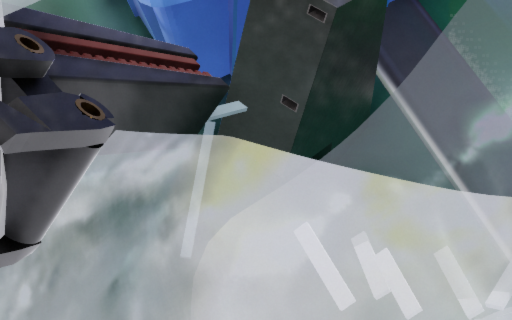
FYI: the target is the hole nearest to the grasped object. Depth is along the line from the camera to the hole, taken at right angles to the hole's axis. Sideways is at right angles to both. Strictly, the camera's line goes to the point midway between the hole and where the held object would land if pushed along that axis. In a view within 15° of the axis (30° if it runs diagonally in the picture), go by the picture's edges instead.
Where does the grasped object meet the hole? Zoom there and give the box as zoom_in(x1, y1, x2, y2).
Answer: zoom_in(190, 10, 330, 150)
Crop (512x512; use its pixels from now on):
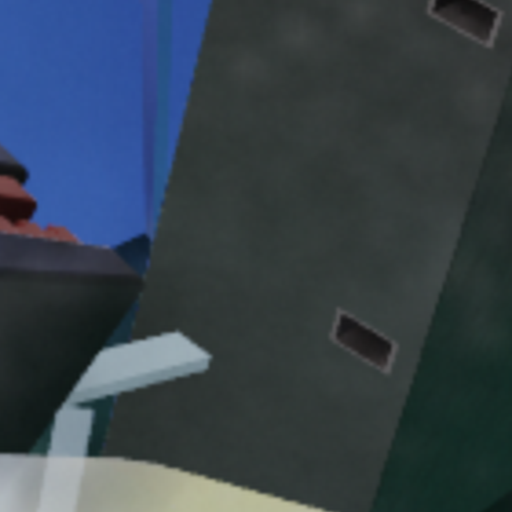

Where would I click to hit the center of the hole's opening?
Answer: (363, 341)

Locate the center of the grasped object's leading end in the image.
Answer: (191, 350)

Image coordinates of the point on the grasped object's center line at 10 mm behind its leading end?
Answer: (120, 368)

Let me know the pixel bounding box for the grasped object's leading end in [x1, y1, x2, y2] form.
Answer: [172, 331, 211, 369]

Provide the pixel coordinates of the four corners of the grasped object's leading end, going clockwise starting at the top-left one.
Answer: (177, 331), (211, 356), (206, 369), (172, 344)

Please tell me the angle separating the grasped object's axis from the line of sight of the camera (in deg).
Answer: 39.7 deg

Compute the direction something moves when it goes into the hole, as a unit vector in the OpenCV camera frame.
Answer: [0.59, -0.40, 0.70]

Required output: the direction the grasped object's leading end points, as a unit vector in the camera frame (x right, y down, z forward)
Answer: [0.61, -0.21, 0.77]

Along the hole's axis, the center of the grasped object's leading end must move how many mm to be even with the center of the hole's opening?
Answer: 20.9 mm

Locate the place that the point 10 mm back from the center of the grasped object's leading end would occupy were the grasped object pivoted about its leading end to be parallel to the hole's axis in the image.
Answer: (123, 390)

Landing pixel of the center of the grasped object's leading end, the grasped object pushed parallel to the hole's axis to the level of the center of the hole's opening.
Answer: (322, 274)

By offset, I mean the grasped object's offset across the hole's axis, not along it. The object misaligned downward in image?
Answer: No

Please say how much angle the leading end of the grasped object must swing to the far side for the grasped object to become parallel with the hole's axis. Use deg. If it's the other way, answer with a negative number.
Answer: -5.6

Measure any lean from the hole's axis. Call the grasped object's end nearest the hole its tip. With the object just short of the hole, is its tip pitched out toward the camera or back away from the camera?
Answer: Back away from the camera

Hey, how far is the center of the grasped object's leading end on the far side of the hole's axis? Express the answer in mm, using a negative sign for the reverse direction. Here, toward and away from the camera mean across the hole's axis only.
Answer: 0.1

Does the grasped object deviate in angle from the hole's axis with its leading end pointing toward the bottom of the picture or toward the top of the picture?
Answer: Down

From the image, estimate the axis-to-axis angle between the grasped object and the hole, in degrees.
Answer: 11.4 deg
